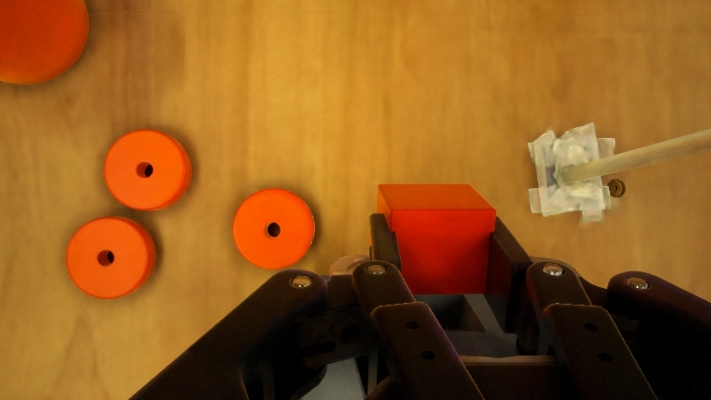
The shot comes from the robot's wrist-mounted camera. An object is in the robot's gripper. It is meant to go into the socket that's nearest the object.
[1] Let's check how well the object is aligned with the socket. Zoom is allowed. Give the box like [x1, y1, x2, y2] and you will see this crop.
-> [310, 90, 600, 380]
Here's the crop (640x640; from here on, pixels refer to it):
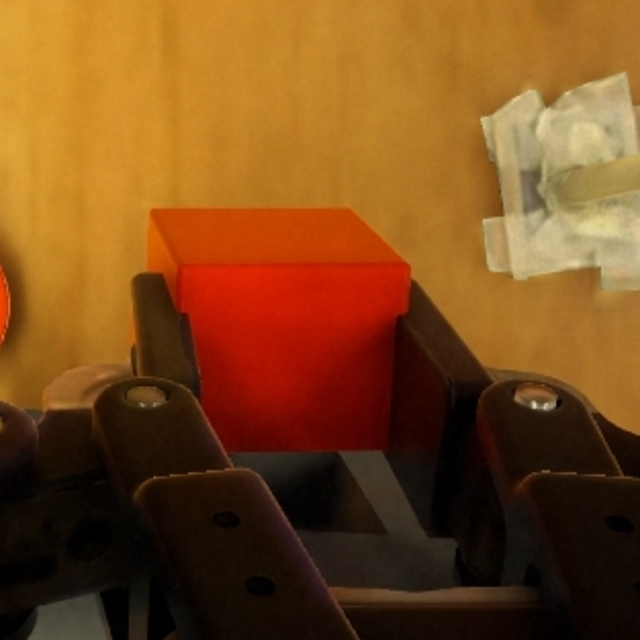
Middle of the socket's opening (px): (255, 482)
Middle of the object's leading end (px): (261, 406)
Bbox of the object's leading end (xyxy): [144, 365, 401, 456]
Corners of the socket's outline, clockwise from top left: (139, 438), (336, 450), (394, 535), (155, 521)
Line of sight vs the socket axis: 69 degrees
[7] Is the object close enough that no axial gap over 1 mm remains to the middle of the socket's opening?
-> No
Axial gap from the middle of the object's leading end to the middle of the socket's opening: 15.4 mm
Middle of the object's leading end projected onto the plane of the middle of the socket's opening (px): (251, 499)
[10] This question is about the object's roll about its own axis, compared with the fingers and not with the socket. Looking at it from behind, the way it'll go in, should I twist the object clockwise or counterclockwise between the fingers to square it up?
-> clockwise
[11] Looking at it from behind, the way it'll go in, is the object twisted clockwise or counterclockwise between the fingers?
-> counterclockwise
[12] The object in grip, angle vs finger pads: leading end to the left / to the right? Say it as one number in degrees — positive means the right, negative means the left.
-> 0
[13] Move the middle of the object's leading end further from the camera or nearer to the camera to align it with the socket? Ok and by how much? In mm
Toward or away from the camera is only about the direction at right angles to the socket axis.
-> Further, 7.5 mm
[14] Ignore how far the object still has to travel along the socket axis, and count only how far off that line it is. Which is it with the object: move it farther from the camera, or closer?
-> Move it farther from the camera, 7.5 mm.
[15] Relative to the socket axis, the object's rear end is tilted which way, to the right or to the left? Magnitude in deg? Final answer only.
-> Left, 3 degrees
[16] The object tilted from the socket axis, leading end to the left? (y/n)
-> No
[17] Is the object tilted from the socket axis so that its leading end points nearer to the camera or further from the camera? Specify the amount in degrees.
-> Further, 6 degrees
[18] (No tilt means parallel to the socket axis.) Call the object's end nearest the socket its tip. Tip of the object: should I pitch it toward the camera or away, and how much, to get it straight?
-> Toward, 6°
